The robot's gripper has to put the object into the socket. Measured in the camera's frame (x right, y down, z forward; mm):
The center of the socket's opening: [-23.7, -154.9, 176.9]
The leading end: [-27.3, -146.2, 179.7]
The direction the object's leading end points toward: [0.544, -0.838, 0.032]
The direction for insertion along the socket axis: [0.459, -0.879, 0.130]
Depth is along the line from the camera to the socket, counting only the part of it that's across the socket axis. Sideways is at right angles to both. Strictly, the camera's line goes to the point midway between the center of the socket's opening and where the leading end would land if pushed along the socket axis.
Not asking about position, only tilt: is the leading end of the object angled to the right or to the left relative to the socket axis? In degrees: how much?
Right, 1.9 degrees

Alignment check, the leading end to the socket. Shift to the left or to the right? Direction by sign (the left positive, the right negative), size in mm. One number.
2.7

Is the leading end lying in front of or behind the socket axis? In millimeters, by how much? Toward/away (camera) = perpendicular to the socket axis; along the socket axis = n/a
Behind, 3.1 mm

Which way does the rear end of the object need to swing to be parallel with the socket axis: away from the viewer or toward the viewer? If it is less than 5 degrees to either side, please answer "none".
Toward
